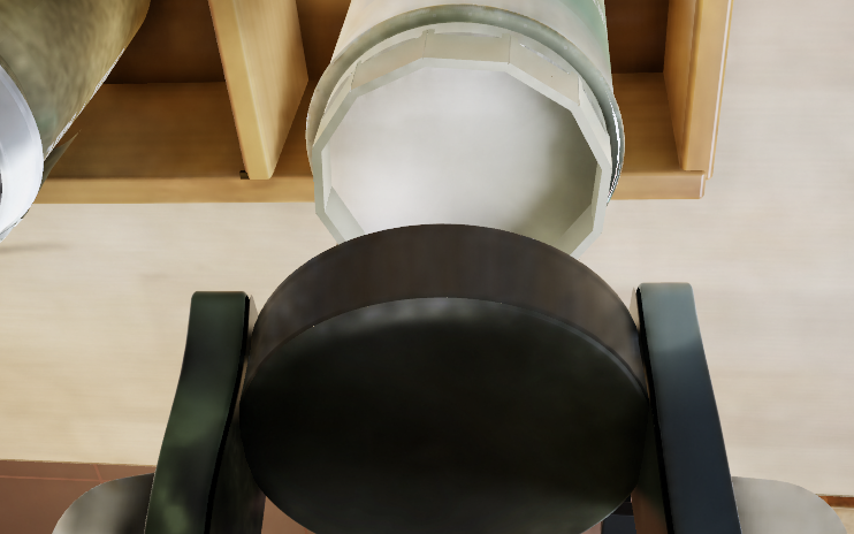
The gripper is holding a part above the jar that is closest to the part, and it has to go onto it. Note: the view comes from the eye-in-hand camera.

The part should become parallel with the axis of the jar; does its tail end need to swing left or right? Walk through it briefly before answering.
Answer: Leading end at (444, 374)
10 mm back along its center line: (443, 435)
If it were straight, that would be at (438, 434)
The difference has a component of 5.3 px right
At about 8.27 px/mm, that's 5.3 / 8.27 = 0.6 mm
Its tail end leans asin(0.6 / 10) = 3° that way, so its leading end points left
So: left
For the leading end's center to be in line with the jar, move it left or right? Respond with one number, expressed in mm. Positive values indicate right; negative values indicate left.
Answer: -0.7
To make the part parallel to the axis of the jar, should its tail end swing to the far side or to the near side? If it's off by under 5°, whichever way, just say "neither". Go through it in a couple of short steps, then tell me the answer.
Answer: Leading end at (444, 374)
10 mm back along its center line: (443, 435)
If it were straight, that would be at (438, 434)
The difference has a component of 1.4 px to the far side
At about 5.51 px/mm, that's 1.4 / 5.51 = 0.3 mm
Its tail end leans asin(0.3 / 10) = 2° that way, so its leading end points to the near side
So: neither
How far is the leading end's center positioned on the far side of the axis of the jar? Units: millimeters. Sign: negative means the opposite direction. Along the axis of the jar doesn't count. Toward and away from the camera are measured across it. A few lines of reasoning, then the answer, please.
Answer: Leading end at (444, 374), jar at (458, 191)
Gap along the axis ≈ 29.9 mm
Pushed straight on, it lands at (459, 232)
Its miss has a component of 40.4 px to the far side
Scale that way ≈ 5.42 px/mm
Offset = 40.4 / 5.42 = 7.5 mm
So: 7.5
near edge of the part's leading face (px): (461, 223)
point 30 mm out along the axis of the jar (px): (443, 332)
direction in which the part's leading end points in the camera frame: [0.03, -0.66, 0.75]
